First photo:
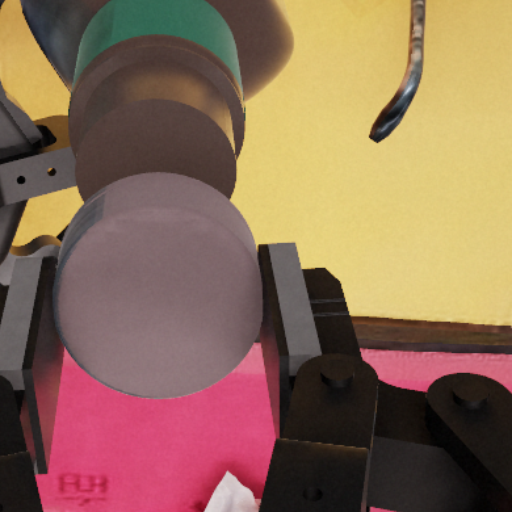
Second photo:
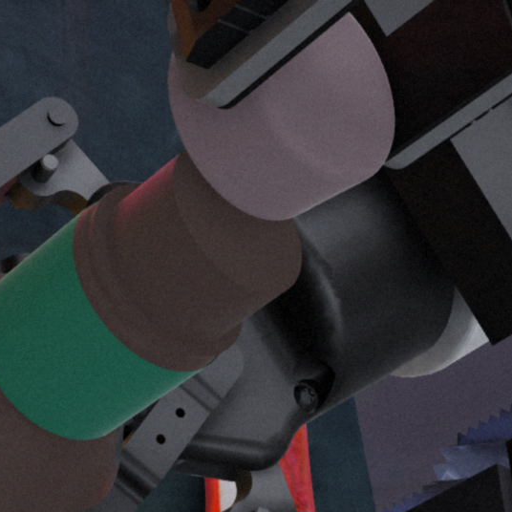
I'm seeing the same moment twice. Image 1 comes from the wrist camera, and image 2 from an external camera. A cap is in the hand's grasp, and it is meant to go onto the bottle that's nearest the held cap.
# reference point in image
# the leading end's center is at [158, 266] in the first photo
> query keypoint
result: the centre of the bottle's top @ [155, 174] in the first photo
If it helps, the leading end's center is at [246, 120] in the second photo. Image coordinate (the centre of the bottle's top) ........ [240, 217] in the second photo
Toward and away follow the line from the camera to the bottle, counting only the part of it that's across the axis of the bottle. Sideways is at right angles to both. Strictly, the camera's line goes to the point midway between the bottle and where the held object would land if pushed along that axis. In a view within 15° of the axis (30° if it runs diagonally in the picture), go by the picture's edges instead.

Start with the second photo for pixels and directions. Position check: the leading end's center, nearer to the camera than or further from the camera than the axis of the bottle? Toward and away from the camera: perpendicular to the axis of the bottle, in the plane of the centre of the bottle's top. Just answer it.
further
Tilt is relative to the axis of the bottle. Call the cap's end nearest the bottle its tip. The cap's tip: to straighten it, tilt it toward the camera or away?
Toward, by 6.5°.
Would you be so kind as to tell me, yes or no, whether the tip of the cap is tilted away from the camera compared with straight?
Yes
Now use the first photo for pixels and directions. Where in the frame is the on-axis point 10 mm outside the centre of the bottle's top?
[155, 198]
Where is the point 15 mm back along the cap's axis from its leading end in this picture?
[157, 297]
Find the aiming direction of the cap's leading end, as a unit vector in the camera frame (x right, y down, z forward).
[0.02, -0.37, 0.93]
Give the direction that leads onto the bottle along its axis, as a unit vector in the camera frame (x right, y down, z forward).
[0.01, -0.53, 0.85]
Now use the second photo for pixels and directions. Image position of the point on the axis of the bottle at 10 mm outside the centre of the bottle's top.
[277, 188]
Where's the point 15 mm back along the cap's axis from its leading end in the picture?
[305, 88]
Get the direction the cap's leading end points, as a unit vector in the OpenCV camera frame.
[-0.70, 0.28, 0.66]
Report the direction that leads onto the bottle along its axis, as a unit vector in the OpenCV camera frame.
[-0.67, 0.44, 0.59]
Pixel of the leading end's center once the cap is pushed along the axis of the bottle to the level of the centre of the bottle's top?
[222, 140]
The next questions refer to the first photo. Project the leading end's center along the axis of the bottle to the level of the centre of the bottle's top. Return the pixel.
[158, 248]
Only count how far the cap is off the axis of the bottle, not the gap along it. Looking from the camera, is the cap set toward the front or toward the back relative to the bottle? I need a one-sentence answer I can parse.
It is set toward the back.
